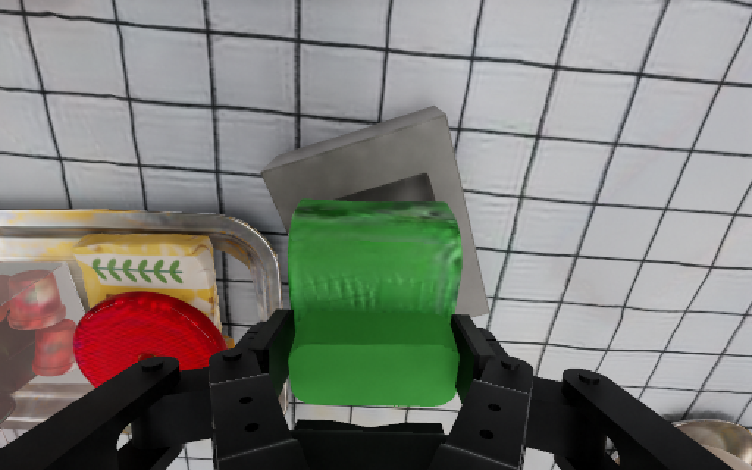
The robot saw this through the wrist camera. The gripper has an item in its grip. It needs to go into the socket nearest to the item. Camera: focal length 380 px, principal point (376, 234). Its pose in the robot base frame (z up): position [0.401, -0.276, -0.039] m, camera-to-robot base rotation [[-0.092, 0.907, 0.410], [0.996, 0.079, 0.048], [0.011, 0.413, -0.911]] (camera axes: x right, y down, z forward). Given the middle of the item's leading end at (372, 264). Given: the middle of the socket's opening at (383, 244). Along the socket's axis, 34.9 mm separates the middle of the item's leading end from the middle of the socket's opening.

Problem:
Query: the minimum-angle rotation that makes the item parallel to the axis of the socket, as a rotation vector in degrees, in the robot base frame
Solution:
[-1, 1, 0]
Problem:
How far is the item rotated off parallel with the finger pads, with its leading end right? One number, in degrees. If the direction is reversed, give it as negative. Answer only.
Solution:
0
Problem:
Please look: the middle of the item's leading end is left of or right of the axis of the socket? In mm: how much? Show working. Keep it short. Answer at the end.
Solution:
Leading end at (372, 264), socket at (383, 244)
Gap along the axis ≈ 34.9 mm
Pushed straight in, it lands at (372, 233)
Its miss has a component of 11.0 px left
Scale that way ≈ 1.81 px/mm
Offset = 11.0 / 1.81 = 6.1 mm
Final answer: 6.1 mm left
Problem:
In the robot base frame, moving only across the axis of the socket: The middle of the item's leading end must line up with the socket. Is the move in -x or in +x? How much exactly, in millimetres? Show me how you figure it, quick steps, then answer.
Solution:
Move right ≈ 6.1 mm, along [-0.13, 0.99, 0.00]
Move away from the camera ≈ 7.2 mm, along [0.99, 0.13, 0.00]
x: 6.1 × -0.13 + 7.2 × 0.99 = 6.3 mm
Final answer: 6.3 mm +x
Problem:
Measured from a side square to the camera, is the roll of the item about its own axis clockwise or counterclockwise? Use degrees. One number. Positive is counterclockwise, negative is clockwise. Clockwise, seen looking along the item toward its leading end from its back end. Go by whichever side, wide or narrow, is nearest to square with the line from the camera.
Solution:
0
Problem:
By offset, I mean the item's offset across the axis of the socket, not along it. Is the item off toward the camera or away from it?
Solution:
toward
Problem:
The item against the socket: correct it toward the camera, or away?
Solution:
away
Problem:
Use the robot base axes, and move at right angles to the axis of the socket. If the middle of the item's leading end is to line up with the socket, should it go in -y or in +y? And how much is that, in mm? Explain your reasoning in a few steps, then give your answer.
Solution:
Move right ≈ 6.1 mm, along [-0.13, 0.99, 0.00]
Move away from the camera ≈ 7.2 mm, along [0.99, 0.13, 0.00]
y: 6.1 × 0.99 + 7.2 × 0.13 = 7.0 mm
Final answer: 7.0 mm +y
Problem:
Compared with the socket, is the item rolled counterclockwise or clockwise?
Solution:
clockwise
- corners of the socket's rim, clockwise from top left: (304, 208), (428, 171), (455, 278), (345, 307)
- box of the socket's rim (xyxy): [304, 171, 455, 307]
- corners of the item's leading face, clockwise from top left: (299, 197), (447, 200), (435, 321), (306, 319)
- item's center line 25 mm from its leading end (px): (371, 293)
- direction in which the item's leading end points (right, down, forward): [0.00, -0.40, 0.92]
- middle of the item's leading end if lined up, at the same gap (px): (385, 277)
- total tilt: 1°
